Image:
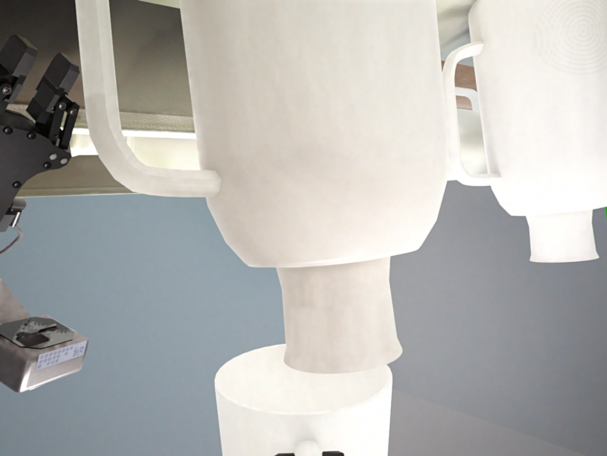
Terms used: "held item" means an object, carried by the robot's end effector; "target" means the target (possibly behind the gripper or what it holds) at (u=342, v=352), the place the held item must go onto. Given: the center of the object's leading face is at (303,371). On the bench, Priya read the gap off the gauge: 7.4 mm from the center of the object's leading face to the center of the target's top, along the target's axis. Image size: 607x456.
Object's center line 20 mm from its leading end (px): (304,408)
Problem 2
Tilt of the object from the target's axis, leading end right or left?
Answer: Right
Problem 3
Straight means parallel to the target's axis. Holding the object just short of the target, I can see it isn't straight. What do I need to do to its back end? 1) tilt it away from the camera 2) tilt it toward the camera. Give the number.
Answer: 2
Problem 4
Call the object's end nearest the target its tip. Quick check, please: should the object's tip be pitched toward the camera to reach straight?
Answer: No
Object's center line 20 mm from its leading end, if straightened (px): (307,409)
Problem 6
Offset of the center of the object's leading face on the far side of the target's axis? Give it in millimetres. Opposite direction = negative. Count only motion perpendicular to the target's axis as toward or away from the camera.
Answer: -1
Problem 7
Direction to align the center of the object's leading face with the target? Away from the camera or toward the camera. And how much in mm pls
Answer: 1 mm away
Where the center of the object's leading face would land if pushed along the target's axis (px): (302,357)
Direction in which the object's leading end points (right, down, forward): [-0.02, -1.00, -0.05]
